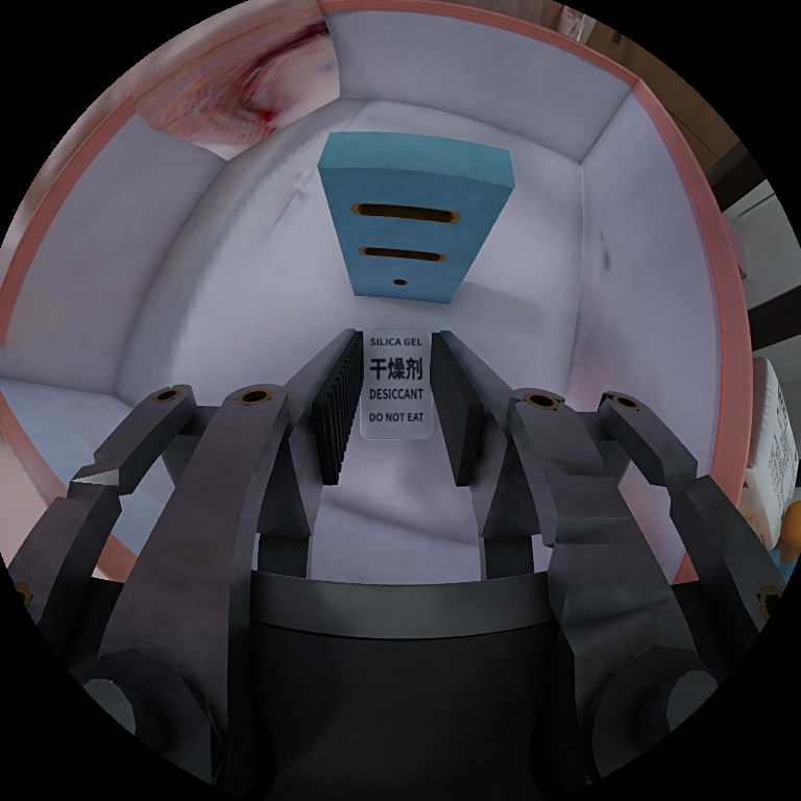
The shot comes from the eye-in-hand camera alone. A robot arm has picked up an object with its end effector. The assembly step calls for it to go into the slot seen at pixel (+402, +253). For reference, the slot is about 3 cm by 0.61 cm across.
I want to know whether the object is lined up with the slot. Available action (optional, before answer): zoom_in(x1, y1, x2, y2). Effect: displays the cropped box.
zoom_in(220, 220, 550, 550)
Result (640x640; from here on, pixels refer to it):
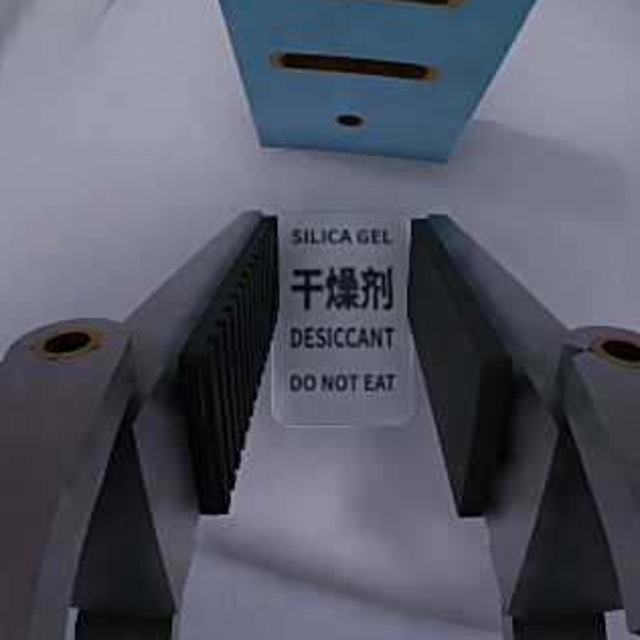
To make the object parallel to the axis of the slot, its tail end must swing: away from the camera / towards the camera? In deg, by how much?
4° away
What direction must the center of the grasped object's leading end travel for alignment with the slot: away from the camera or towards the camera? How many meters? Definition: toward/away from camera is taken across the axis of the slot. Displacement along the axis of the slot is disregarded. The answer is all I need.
0.0168 m towards
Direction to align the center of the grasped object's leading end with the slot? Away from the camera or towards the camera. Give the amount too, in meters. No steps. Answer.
0.0168 m towards
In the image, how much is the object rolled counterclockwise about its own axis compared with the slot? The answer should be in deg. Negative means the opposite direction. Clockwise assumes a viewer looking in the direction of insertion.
0
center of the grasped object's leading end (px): x=342, y=210
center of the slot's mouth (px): x=353, y=65
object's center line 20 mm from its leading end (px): x=342, y=302
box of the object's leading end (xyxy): [280, 207, 403, 214]
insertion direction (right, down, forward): [0.09, -1.00, 0.05]
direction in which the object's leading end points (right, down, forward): [-0.01, -0.99, 0.12]
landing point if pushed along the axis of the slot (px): x=352, y=103
